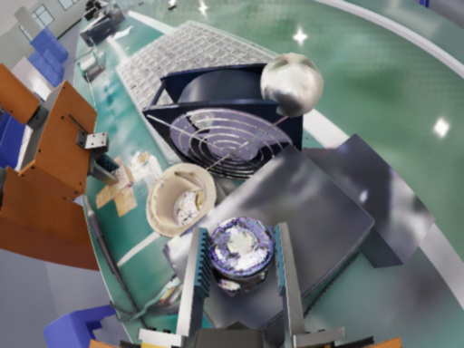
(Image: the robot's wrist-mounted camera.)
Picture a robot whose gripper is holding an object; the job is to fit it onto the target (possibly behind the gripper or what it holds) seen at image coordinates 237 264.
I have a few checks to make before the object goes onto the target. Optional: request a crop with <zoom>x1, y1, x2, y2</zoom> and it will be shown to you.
<zoom>200, 190, 330, 320</zoom>
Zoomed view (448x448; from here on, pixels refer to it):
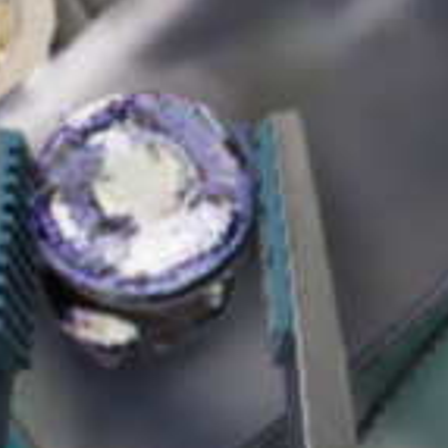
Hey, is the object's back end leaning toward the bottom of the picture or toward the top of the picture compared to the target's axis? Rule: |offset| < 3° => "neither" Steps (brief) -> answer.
Leading end at (144, 204)
10 mm back along its center line: (140, 185)
If it were straight, that would be at (134, 198)
The difference has a component of 12.9 px toward the top of the picture
At about 5.14 px/mm, that's 12.9 / 5.14 = 2.5 mm
Its back end leans asin(2.5 / 10) = 14° that way, so its leading end points toward the bottom of the picture
So: up
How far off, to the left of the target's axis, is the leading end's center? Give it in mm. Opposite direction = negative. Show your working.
Leading end at (144, 204), target at (130, 256)
Gap along the axis ≈ 7.6 mm
Pushed straight on, it lands at (151, 207)
Its miss has a component of 21.7 px right
Scale that way ≈ 4.66 px/mm
Offset = 21.7 / 4.66 = 4.7 mm
So: -4.7
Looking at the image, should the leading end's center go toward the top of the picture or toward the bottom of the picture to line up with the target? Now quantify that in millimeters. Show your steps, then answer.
Leading end at (144, 204), target at (130, 256)
Gap along the axis ≈ 7.6 mm
Pushed straight on, it lands at (151, 207)
Its miss has a component of 47.9 px toward the top of the picture
Scale that way ≈ 4.63 px/mm
Offset = 47.9 / 4.63 = 10.3 mm
So: down, 10.3 mm
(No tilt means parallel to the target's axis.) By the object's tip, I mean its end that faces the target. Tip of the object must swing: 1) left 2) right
2
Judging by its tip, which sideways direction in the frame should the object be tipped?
Right
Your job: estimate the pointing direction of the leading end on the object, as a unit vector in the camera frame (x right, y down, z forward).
[0.12, 0.65, 0.75]
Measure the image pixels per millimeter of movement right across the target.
4.7
